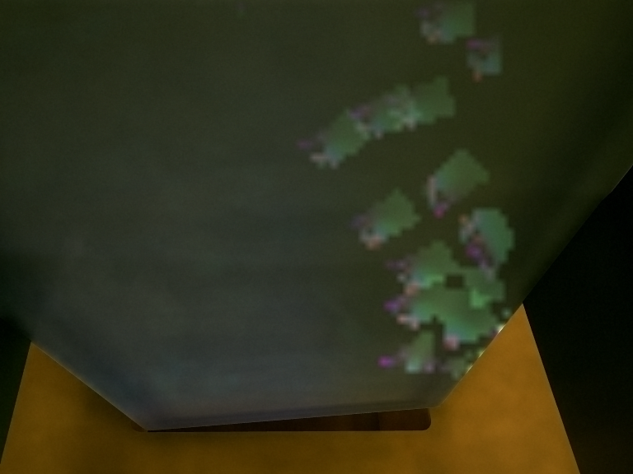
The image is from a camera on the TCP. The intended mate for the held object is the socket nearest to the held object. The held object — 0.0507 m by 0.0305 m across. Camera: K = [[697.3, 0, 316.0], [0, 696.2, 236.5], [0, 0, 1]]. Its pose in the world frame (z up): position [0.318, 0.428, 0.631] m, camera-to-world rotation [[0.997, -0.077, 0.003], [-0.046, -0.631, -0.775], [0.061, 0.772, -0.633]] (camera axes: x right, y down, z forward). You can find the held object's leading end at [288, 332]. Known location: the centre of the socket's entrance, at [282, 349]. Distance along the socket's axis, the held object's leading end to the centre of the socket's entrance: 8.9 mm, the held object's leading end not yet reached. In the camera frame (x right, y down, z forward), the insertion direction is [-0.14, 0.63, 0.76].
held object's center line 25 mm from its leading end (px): [281, 281]
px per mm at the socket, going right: 5.3
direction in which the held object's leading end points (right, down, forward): [0.00, 0.42, 0.91]
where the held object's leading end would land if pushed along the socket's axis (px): [283, 358]
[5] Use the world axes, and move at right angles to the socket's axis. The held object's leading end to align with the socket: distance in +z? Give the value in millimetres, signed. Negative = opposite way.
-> -1.9
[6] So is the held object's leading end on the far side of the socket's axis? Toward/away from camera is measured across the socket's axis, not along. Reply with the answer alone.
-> no
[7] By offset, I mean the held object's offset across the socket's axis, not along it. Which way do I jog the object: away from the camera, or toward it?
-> away
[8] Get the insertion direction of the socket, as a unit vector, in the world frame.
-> [-0.18, -0.98, 0.00]
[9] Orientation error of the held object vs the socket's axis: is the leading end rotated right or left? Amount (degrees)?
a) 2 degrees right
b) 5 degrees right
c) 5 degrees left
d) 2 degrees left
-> b
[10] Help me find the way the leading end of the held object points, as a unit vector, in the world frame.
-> [-0.03, -0.97, -0.25]
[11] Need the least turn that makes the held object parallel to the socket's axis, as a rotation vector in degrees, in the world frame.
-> [-14, 3, -9]
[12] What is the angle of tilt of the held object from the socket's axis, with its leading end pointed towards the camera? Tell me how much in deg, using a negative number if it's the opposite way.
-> -16
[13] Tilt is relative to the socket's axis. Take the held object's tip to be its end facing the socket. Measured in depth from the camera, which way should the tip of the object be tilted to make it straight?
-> Toward the camera
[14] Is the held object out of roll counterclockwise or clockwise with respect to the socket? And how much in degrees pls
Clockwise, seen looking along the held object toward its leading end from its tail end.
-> 2 degrees counterclockwise
